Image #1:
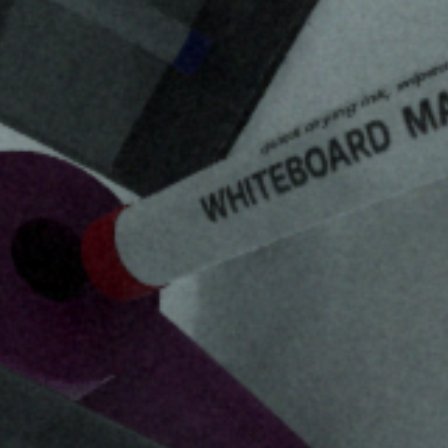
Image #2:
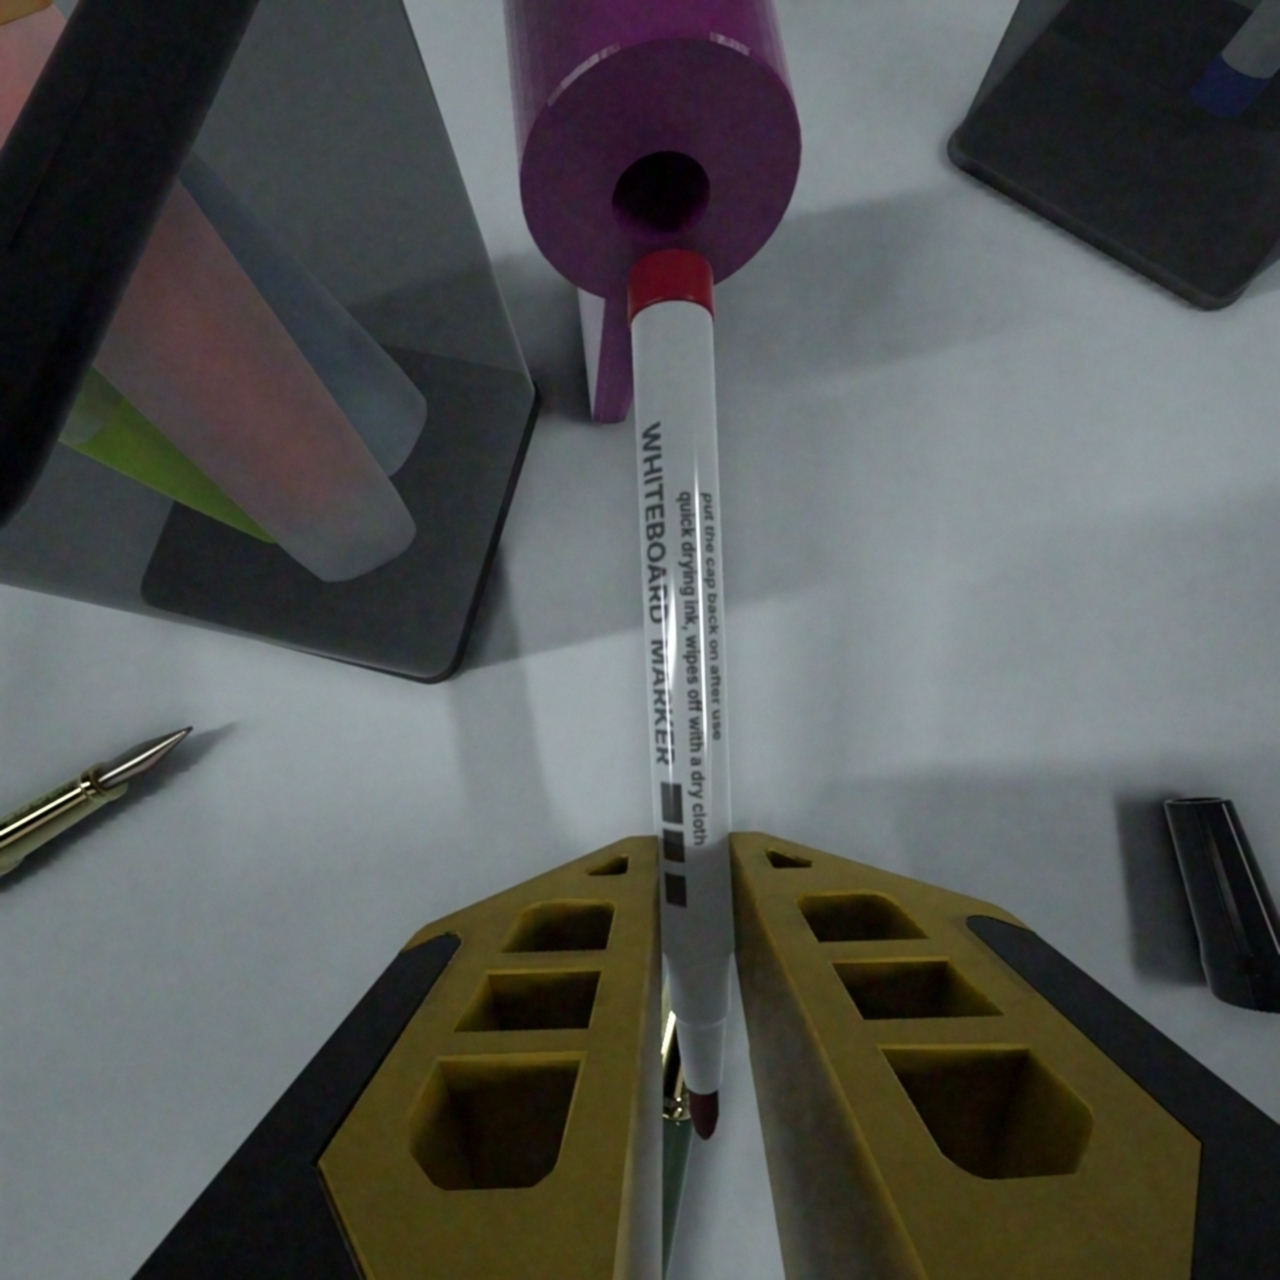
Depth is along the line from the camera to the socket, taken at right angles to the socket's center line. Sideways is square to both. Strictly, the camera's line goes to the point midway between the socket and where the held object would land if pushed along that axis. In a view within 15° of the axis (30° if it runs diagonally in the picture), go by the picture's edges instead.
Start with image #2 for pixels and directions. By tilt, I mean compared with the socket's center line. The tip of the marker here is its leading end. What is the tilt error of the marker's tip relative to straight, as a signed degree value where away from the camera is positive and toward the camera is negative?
-9°

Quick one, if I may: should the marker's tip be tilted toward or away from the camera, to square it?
Away

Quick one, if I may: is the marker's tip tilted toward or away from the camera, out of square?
Toward

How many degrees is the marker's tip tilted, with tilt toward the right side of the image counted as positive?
6°

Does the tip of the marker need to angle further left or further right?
Further left

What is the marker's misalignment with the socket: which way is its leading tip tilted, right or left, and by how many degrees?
Right, 6 degrees

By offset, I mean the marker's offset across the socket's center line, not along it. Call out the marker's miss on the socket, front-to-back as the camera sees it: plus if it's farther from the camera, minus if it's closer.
+7.1 mm
